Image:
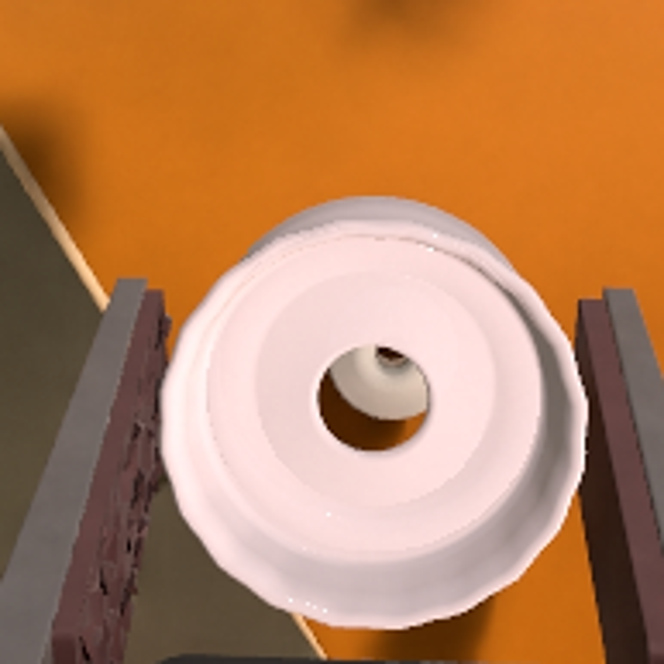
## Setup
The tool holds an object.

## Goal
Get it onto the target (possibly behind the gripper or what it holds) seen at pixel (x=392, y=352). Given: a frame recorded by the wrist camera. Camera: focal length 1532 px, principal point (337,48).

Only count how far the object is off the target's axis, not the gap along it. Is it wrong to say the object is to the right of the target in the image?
Yes
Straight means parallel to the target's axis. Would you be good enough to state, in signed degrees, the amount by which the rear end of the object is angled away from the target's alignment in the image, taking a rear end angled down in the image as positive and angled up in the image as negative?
+13°
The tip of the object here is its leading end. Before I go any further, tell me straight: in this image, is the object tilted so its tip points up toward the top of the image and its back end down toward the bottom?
Yes
